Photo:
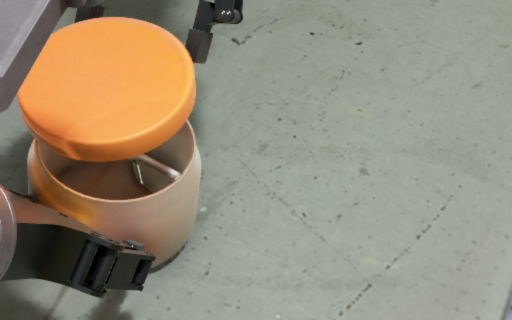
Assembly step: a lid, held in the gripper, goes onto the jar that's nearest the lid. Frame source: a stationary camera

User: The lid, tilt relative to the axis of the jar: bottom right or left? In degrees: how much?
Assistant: Right, 7.8°

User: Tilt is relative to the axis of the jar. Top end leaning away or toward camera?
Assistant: toward

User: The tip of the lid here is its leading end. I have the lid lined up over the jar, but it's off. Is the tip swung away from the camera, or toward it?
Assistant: Away from the camera.

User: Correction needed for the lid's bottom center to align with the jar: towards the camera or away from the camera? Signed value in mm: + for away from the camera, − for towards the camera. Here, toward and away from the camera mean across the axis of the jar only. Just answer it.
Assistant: -15.3

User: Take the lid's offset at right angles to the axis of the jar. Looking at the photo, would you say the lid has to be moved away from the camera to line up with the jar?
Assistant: No
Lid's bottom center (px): [108, 94]
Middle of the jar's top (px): [116, 141]
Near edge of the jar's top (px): [114, 203]
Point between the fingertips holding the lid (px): [140, 42]
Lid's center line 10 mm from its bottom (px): [105, 80]
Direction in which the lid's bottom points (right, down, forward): [0.01, 0.64, 0.77]
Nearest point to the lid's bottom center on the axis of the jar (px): [117, 116]
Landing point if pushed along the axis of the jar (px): [107, 119]
